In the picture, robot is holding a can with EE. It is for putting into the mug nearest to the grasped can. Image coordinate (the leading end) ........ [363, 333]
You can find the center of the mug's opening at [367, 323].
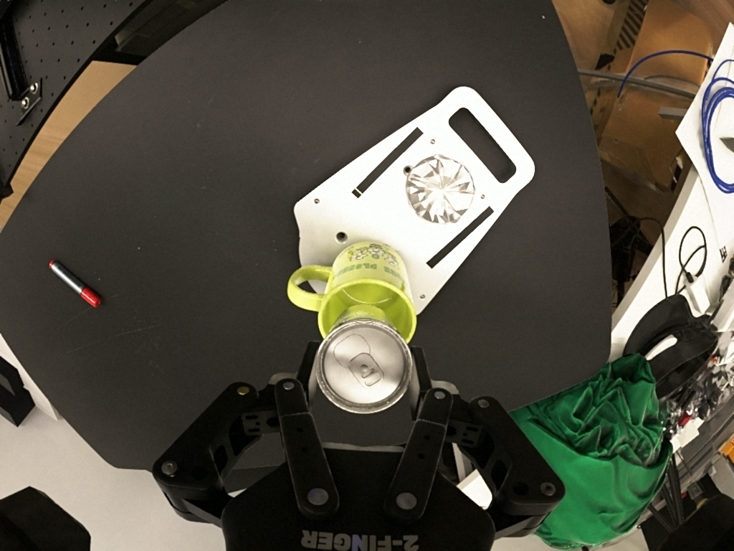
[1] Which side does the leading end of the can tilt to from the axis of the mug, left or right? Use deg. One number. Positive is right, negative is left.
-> -1
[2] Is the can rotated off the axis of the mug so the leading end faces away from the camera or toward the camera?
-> away
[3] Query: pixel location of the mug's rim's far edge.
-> [365, 358]
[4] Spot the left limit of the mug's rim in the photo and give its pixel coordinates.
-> [321, 321]
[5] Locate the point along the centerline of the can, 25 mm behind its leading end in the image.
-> [363, 339]
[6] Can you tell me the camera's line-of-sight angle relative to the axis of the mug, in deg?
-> 34
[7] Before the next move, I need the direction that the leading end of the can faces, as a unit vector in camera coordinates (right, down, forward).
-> [-0.01, 0.00, 1.00]
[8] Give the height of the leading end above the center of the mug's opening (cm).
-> 1.4
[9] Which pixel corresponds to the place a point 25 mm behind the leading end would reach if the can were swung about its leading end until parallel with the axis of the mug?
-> [362, 352]
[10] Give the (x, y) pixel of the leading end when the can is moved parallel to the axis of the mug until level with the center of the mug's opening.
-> [363, 323]
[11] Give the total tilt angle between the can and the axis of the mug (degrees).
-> 26
